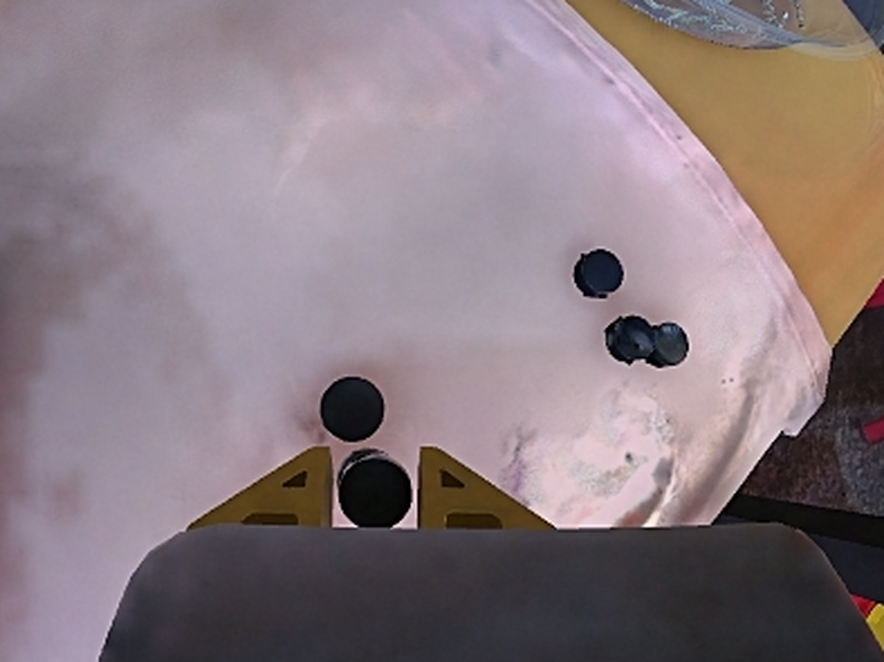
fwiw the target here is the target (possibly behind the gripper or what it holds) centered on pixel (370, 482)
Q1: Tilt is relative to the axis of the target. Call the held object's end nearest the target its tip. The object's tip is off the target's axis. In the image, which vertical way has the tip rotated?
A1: Up
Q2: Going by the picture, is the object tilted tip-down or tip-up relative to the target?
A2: tip-up
